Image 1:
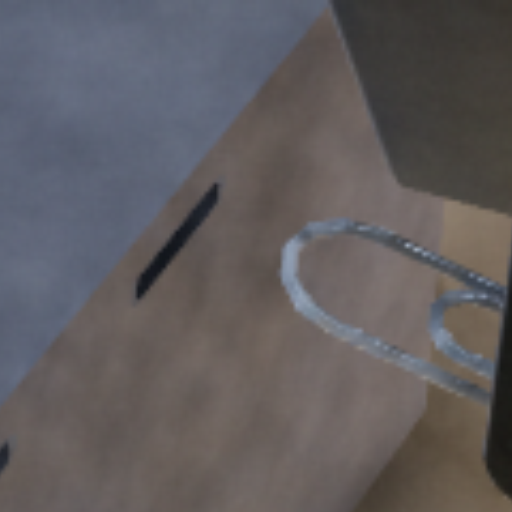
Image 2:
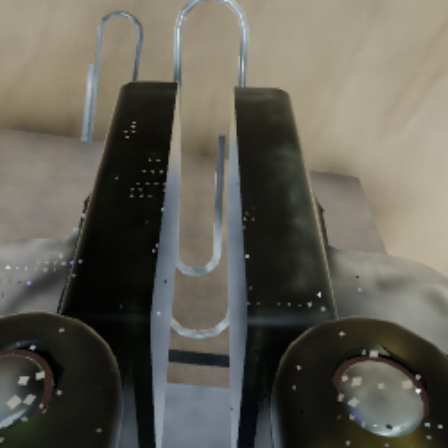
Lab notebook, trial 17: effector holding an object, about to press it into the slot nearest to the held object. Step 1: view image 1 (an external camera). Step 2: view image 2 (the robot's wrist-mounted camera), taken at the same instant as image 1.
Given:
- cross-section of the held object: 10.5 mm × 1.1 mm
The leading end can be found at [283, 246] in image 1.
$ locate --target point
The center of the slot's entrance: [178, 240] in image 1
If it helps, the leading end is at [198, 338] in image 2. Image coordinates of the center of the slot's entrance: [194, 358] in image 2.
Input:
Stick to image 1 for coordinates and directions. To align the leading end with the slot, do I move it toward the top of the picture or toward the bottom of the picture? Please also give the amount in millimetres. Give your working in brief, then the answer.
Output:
Leading end at [283, 246], slot at [178, 240]
Gap along the axis ≈ 7.3 mm
Pushed straight in, it lands at [184, 208]
Its miss has a component of 31.5 px toward the top of the picture
Scale that way ≈ 15.41 px/mm
Offset = 31.5 / 15.41 = 2.0 mm
Final answer: Down, 2.0 mm
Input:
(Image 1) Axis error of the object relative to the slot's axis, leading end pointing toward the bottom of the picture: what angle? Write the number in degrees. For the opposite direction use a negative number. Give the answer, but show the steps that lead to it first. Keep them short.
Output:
Leading end at [283, 246]
10 mm back along its center line: [423, 312]
If it were straight, that would be at [422, 298]
The difference has a component of 12.0 px toward the bottom of the picture
At about 15.61 px/mm, that's 12.0 / 15.61 = 0.8 mm
Its tail end leans asin(0.8 / 10) = 5° that way, so its leading end points toward the top of the picture
Final answer: -5
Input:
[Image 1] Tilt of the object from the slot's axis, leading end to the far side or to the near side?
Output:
Near side
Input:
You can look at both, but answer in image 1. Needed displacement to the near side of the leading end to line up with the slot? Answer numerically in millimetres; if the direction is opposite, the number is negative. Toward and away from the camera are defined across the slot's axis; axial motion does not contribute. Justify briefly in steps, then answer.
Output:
Image 1: leading end at [283, 246], slot at [178, 240]
Image 2: leading end at [198, 338], slot at [194, 358]
Let g be the gap along the axis, d the offset away from image 1's camera, and s the offset downward in image 1
s ≈ -2.0 mm
In image 1 it looks 6.5 mm out along the axis: 0.94 g + 0.34 d = 6.5
In image 2 it looks -0.2 mm across the axis (right is positive): -0.85 d + 0.53 s = -0.2
Solving: g = 7.3 mm, d = -1.0 mm
Final answer: -1.0
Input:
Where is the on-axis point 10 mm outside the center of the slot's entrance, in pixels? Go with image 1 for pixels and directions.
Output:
[314, 291]
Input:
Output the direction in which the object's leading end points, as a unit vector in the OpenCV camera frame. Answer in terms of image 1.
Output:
[-0.91, -0.42, -0.03]
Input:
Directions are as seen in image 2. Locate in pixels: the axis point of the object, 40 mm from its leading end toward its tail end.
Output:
[205, 65]
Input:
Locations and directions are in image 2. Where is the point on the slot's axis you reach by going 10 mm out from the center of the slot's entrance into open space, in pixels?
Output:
[206, 313]
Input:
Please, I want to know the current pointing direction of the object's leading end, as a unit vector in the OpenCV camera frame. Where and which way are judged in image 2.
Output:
[-0.03, 0.96, 0.28]
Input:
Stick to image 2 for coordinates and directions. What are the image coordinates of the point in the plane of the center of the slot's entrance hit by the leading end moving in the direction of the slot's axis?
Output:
[190, 370]
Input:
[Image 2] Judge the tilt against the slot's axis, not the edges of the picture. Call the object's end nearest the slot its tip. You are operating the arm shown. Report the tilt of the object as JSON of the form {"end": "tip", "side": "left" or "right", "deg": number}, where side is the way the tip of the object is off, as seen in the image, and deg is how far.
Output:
{"end": "tip", "side": "right", "deg": 11}
